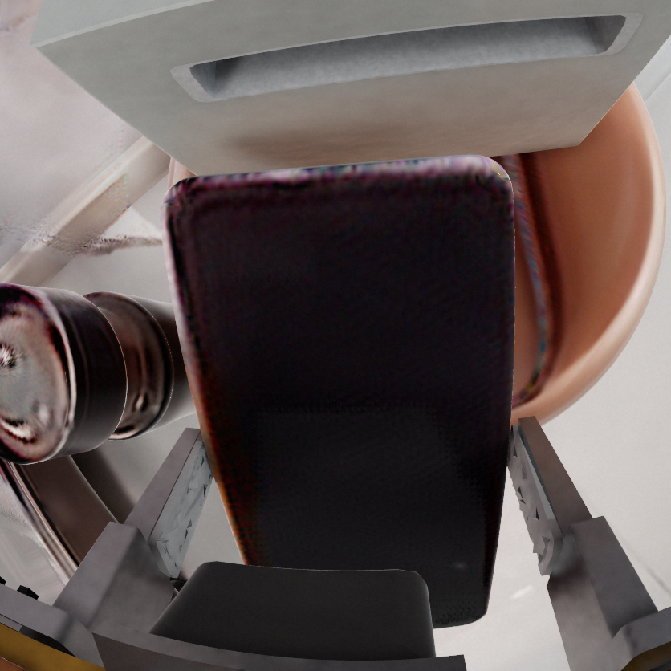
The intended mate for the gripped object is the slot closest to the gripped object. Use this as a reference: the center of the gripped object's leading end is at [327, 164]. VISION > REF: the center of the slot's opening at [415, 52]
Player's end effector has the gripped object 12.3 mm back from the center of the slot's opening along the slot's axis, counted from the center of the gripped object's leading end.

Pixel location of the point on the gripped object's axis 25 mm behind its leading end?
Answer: [338, 278]
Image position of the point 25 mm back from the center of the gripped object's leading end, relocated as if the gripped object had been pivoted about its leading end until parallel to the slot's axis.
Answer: [336, 284]
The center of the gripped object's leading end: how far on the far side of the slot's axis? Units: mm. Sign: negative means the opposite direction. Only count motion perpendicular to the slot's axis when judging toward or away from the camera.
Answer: +20
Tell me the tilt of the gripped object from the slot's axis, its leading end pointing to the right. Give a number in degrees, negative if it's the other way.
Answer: +1
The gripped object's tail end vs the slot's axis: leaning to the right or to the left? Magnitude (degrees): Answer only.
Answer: 1° left
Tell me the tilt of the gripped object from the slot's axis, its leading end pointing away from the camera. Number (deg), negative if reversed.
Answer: -23
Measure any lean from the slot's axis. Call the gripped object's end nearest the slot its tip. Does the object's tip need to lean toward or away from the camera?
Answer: It needs to lean away from the camera.
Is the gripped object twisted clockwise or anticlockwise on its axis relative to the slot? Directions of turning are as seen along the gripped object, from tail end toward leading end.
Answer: Clockwise
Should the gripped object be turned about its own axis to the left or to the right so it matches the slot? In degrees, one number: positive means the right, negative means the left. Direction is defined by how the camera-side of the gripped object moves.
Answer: -3
